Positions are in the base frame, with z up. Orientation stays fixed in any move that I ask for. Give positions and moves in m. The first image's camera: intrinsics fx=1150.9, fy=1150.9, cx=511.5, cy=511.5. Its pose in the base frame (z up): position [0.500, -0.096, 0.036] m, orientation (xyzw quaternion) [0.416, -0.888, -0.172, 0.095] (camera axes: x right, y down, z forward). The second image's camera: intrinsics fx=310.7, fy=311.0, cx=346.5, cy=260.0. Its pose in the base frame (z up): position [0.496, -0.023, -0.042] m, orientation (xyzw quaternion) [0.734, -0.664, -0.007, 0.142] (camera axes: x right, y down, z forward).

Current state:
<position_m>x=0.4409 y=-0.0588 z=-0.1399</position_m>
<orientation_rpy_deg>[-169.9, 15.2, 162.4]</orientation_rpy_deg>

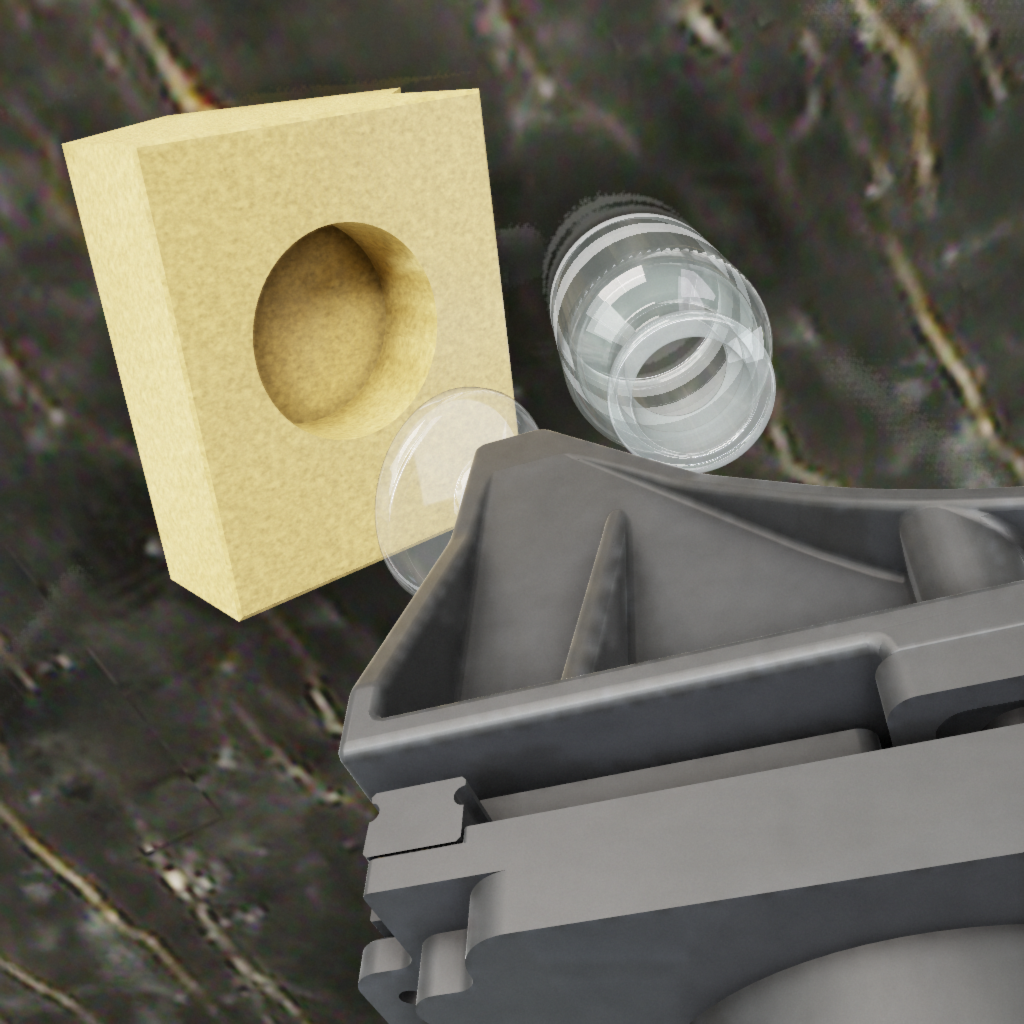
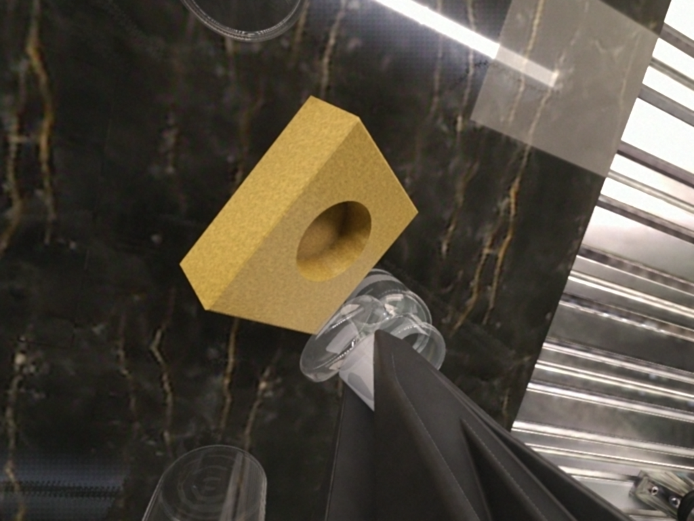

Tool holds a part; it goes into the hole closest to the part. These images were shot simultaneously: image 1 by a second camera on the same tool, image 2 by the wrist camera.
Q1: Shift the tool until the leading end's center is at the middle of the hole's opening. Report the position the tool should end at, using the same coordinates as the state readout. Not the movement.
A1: x=0.4706 y=-0.0582 z=-0.1645
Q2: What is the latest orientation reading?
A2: [-169.9, 15.2, 162.4]
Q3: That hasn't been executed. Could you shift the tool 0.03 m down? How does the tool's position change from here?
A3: x=0.0000 y=0.0000 z=-0.0300
